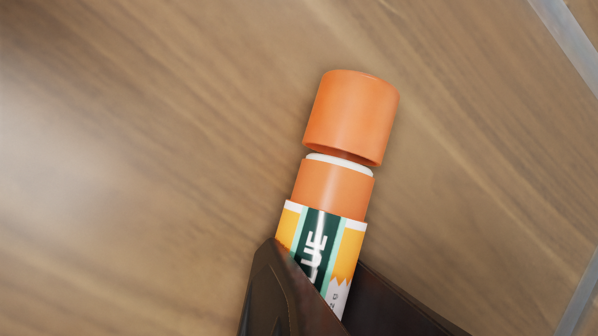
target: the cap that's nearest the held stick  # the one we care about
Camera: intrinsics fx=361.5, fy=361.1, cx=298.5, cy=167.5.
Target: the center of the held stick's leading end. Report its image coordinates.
x=340, y=162

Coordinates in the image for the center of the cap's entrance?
x=340, y=154

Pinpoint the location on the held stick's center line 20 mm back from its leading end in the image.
x=323, y=221

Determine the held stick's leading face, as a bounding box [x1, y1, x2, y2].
[307, 152, 373, 172]

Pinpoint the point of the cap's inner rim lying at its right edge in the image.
x=377, y=165

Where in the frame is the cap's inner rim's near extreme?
x=341, y=150

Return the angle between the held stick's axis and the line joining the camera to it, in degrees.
82.7

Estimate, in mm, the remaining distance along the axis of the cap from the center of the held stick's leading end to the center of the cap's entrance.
2.7 mm

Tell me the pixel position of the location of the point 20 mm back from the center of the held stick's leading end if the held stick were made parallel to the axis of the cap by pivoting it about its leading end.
x=322, y=220

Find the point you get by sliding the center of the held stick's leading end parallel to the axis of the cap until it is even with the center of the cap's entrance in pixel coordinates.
x=342, y=154

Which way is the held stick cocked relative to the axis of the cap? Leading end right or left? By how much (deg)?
0.8° left

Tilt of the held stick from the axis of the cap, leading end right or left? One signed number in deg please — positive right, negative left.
-0.8

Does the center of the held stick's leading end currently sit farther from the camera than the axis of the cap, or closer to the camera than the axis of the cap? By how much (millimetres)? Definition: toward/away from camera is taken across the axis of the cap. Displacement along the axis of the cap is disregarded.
Can't tell exactly from this view: probably between 7.0 mm closer and 5.0 mm farther. A closer look or another angle would help.

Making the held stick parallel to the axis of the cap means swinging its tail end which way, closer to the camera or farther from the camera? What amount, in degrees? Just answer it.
1.8° farther
